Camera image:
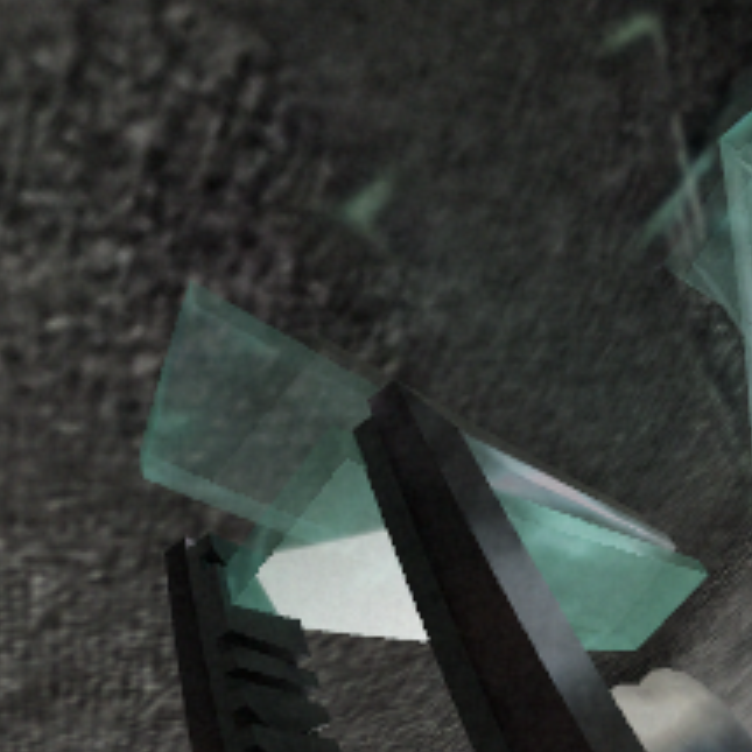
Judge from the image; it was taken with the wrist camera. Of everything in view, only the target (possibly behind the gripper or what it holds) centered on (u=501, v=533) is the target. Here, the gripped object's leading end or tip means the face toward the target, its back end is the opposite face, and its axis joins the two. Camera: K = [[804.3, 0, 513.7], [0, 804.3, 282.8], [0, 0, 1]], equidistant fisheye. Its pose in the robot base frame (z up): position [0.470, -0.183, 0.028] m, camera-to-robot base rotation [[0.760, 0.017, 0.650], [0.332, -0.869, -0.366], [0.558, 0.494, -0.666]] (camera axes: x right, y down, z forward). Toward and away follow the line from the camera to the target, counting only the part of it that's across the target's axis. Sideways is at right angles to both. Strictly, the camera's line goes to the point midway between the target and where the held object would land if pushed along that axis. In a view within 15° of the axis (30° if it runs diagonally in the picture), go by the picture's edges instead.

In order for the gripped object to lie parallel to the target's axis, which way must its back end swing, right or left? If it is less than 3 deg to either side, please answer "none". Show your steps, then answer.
Leading end at (540, 579)
10 mm back along its center line: (578, 624)
If it were straight, that would be at (577, 623)
The difference has a component of 0.2 px right
At about 6.47 px/mm, that's 0.2 / 6.47 = 0.0 mm
Its back end leans asin(0.0 / 10) = 0° that way
Final answer: none
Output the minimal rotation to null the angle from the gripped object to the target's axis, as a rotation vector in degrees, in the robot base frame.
[-3, -3, 0]
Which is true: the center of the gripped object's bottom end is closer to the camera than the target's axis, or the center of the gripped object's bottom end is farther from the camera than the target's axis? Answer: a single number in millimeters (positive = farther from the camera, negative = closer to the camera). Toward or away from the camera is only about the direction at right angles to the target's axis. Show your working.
Leading end at (540, 579), target at (501, 533)
Gap along the axis ≈ 11.1 mm
Pushed straight on, it lands at (501, 533)
Its miss has a component of 0.3 px farther from the camera
Scale that way ≈ 2.93 px/mm
Offset = 0.3 / 2.93 = 0.1 mm
Final answer: 0.1
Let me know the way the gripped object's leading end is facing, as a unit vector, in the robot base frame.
[-0.05, 0.05, -1.00]
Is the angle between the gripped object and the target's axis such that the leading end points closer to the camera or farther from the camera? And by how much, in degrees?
Closer, 4 deg
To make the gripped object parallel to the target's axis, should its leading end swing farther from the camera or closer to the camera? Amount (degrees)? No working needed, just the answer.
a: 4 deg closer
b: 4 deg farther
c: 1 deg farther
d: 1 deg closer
b
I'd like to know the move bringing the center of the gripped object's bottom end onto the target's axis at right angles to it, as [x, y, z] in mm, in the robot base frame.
[-0.2, 0.0, 0.0]
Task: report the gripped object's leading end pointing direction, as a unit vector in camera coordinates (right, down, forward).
[-0.58, -0.53, 0.62]
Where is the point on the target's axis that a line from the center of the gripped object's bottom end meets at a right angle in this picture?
(539, 579)
